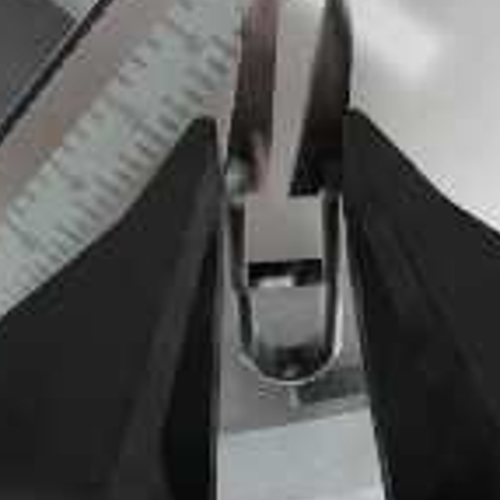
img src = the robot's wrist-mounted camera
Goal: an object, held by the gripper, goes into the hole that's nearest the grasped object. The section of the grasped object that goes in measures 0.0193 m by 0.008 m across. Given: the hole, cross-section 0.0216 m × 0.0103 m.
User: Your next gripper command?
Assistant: Swing the object's back end 10° left and 25° away from the camera, pivoting on its leading end. Shift the object 8.8 mm right and 4.5 mm towards the camera. Then push it straight in.
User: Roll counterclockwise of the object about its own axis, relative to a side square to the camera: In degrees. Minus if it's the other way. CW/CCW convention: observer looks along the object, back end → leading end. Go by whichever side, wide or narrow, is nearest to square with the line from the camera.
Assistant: 3
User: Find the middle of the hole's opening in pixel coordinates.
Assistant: (339, 382)
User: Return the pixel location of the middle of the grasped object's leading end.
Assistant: (290, 368)
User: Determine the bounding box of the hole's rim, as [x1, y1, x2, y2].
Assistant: [289, 357, 391, 407]
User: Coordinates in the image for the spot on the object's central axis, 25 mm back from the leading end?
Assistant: (290, 311)
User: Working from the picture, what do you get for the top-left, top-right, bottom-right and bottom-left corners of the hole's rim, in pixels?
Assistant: (289, 377), (386, 357), (391, 386), (289, 407)
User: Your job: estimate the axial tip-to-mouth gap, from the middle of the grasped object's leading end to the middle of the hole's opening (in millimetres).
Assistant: 4.5 mm
